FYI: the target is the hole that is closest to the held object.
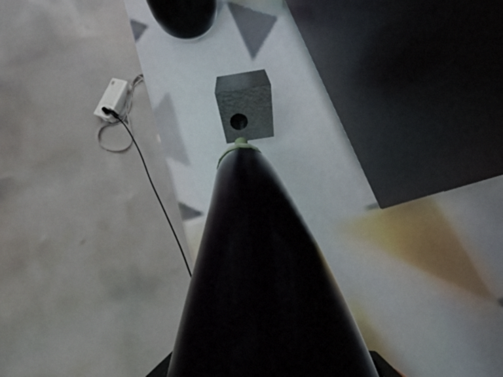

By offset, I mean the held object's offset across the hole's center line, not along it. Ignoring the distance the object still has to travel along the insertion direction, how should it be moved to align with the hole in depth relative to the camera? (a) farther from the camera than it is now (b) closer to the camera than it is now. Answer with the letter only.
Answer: b
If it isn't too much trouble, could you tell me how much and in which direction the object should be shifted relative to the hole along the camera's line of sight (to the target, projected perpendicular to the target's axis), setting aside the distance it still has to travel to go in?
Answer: 3 mm toward the camera
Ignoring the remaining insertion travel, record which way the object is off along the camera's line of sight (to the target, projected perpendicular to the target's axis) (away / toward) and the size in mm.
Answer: Away, 3 mm
